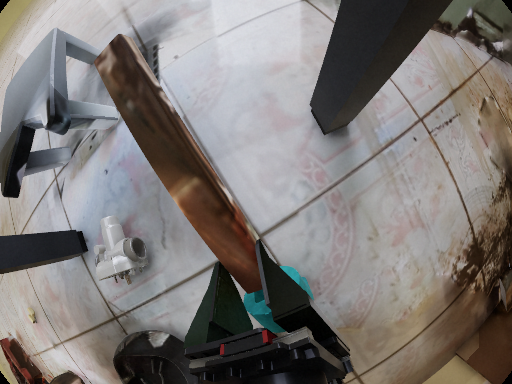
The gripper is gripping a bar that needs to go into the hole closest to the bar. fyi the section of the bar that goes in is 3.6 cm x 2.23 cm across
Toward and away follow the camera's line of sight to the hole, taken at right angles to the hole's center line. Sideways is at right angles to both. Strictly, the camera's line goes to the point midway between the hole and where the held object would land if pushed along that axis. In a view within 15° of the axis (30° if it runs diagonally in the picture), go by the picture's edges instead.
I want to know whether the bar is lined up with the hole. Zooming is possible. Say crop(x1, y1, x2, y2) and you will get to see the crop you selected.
crop(160, 150, 330, 320)
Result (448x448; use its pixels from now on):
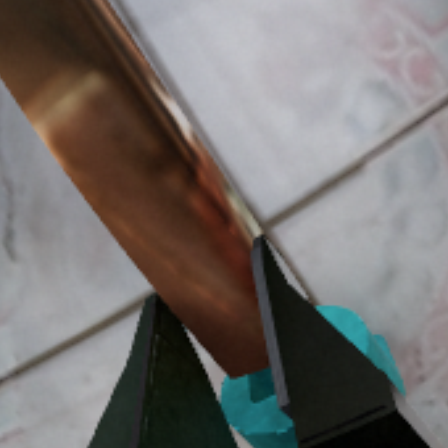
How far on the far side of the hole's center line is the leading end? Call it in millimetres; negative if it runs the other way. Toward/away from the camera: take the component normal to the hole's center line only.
-7.2
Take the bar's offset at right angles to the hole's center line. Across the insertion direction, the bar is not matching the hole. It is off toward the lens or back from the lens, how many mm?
Toward the lens, 7.2 mm.
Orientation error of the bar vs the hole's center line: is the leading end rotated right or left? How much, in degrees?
0 degrees
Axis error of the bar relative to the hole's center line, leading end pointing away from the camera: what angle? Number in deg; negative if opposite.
1
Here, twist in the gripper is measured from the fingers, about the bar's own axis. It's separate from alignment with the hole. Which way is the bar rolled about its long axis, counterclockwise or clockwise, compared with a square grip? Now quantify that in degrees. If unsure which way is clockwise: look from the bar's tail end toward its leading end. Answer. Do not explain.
7 degrees clockwise
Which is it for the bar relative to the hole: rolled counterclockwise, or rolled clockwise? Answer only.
Clockwise
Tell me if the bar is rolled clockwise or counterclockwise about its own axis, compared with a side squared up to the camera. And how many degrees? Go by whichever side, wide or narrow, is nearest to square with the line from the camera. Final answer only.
29 degrees clockwise
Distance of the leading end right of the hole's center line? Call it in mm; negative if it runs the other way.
0.3
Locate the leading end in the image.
(274, 344)
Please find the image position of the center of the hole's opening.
(290, 365)
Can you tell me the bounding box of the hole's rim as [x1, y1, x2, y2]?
[247, 325, 338, 405]
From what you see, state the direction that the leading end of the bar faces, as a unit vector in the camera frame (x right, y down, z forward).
[0.52, 0.82, 0.25]
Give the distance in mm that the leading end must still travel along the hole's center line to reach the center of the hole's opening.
17.0 mm
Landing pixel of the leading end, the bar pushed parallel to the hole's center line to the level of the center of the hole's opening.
(297, 373)
